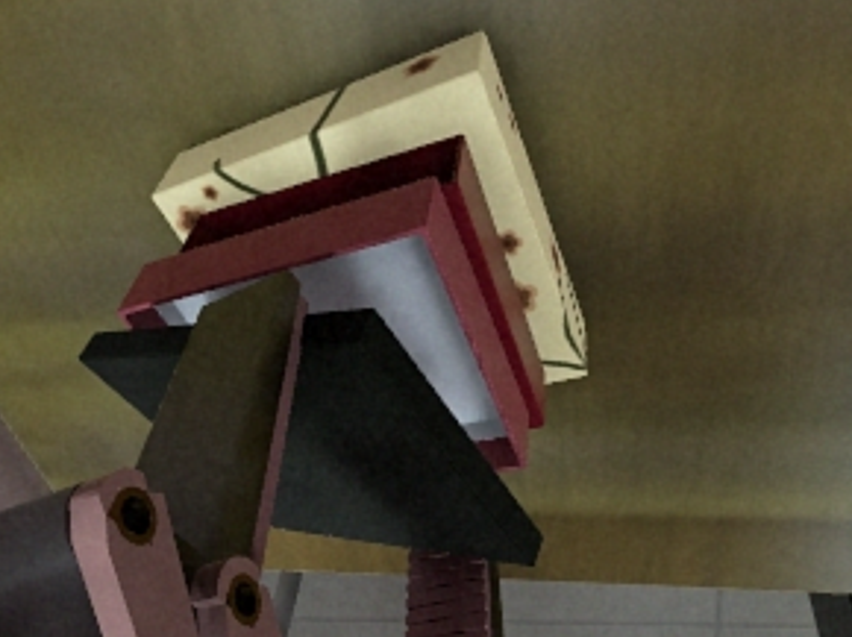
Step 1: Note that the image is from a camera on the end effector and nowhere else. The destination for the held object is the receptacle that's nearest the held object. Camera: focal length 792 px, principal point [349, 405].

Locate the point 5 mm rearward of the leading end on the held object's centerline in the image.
[308, 451]
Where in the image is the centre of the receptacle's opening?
[328, 393]
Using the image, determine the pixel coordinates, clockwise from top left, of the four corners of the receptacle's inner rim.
[121, 314], [422, 231], [522, 466], [265, 502]
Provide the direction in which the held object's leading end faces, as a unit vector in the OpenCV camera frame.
[0.38, -0.81, 0.45]
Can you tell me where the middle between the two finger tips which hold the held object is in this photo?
[370, 401]
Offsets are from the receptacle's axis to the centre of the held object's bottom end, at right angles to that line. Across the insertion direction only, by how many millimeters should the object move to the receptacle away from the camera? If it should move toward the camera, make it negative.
+17.3 mm
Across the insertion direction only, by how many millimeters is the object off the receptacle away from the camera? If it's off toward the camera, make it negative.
-17.3 mm
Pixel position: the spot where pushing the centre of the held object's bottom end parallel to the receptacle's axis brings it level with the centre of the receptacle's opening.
[341, 347]
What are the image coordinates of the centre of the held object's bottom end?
[317, 433]
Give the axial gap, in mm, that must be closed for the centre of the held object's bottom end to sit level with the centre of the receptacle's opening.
29.2 mm
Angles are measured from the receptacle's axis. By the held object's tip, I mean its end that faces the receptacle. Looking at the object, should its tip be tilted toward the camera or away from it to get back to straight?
away
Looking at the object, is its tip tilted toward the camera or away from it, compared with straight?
toward
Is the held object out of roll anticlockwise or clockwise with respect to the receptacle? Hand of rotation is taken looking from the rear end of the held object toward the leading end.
Anticlockwise
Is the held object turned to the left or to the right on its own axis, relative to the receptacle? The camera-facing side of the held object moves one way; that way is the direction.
Left
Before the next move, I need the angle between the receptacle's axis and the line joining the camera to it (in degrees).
47
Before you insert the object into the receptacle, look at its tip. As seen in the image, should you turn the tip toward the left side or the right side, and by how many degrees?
The left side, 10 degrees
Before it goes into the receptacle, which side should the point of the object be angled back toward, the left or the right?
It should be angled back toward the left.
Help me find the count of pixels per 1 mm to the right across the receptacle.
3.8
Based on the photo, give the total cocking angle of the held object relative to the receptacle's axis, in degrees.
19
